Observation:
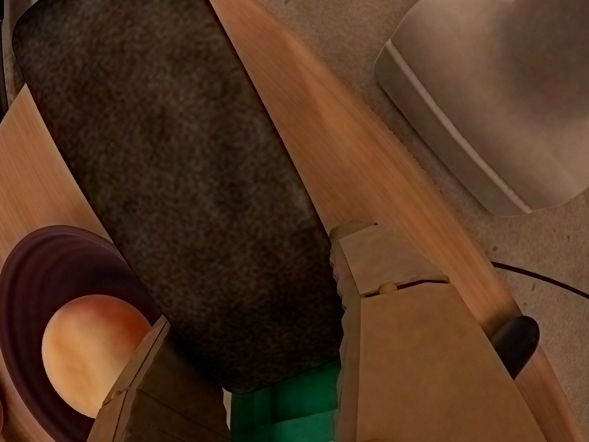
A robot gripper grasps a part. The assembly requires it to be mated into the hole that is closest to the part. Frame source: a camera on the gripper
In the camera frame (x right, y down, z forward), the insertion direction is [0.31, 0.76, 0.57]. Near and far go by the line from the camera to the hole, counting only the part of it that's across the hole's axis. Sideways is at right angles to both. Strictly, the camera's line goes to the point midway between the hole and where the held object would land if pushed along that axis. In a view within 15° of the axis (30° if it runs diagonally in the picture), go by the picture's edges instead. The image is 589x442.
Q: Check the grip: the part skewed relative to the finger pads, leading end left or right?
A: left
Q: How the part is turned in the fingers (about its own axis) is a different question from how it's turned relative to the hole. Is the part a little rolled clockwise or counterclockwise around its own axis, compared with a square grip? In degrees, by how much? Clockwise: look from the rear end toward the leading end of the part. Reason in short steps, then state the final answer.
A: Across its leading end, its midline runs from (242, 366) to (353, 319)
Square in the fingers, that would run from (242, 362) to (354, 323)
So it's rolled about 6° counterclockwise
=> 6° counterclockwise
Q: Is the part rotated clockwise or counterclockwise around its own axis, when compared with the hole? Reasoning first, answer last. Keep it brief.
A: Across its leading end, its midline runs from (242, 366) to (353, 319)
Matched to the hole, that would run from (242, 362) to (354, 323)
So it's rolled about 6° counterclockwise
=> counterclockwise
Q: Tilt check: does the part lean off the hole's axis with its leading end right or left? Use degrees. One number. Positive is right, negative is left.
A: 2
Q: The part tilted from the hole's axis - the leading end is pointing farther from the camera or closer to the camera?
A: closer
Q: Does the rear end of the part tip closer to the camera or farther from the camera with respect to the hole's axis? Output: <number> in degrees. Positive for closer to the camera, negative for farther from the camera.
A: -10
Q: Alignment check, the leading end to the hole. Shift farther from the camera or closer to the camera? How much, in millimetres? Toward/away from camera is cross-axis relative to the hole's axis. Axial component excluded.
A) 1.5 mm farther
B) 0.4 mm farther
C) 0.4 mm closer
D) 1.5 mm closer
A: D
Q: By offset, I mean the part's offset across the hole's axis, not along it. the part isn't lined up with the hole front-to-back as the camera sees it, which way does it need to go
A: forward, toward the camera
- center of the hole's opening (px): (314, 375)
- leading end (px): (296, 344)
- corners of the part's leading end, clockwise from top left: (242, 339), (342, 295), (366, 348), (241, 399)
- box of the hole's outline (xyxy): [253, 324, 389, 426]
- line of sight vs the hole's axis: 35°
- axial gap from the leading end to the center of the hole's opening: 19.0 mm
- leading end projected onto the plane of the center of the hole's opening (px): (312, 372)
